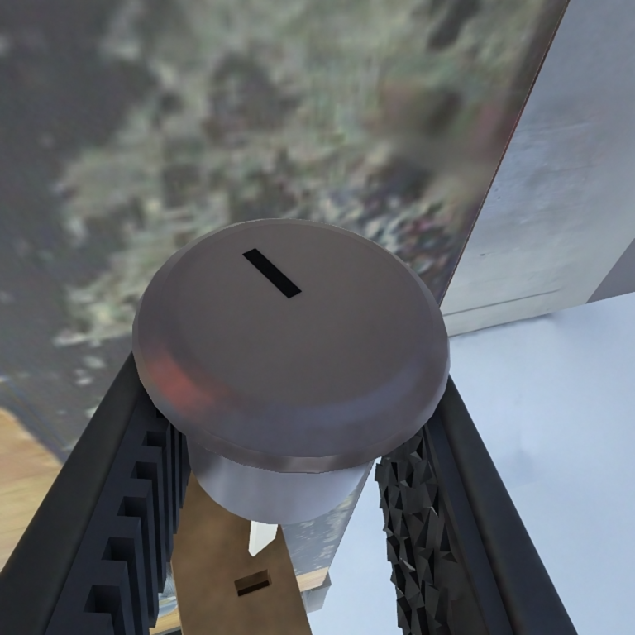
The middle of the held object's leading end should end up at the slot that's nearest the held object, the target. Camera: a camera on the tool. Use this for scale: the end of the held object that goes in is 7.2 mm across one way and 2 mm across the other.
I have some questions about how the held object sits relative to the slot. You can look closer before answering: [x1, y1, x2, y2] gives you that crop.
[170, 475, 330, 635]
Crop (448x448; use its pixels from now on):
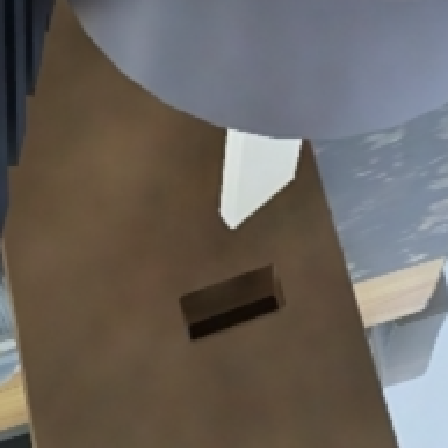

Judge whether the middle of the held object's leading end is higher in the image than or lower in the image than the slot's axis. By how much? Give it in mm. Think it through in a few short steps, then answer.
Leading end at (257, 195), slot at (232, 301)
Gap along the axis ≈ 3.6 mm
Pushed straight in, it lands at (257, 203)
Its miss has a component of 98.5 px toward the top of the picture
Scale that way ≈ 12.04 px/mm
Offset = 98.5 / 12.04 = 8.2 mm
Final answer: higher, 8.2 mm

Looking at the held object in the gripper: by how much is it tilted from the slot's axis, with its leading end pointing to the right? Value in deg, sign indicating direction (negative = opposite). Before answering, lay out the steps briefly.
Leading end at (257, 195)
30 mm back along its center line: (276, 72)
If it were straight, that would be at (253, 102)
The difference has a component of 21.1 px to the right
At about 13.53 px/mm, that's 21.1 / 13.53 = 1.6 mm
Its rear end leans asin(1.6 / 30) = 3° that way, so its leading end points to the left
Final answer: -3

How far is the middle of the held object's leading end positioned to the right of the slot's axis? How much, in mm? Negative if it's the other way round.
1.7

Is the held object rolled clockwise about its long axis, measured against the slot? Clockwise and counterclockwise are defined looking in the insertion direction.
no

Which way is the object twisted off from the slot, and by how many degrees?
Counterclockwise, 22°

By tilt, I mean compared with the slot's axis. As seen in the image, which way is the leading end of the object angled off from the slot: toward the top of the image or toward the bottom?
bottom

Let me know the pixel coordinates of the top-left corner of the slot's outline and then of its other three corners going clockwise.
(178, 297), (275, 262), (286, 306), (188, 342)

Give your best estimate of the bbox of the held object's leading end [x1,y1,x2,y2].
[218, 160, 294, 231]

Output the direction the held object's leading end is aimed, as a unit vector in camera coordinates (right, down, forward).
[-0.13, 0.65, 0.75]
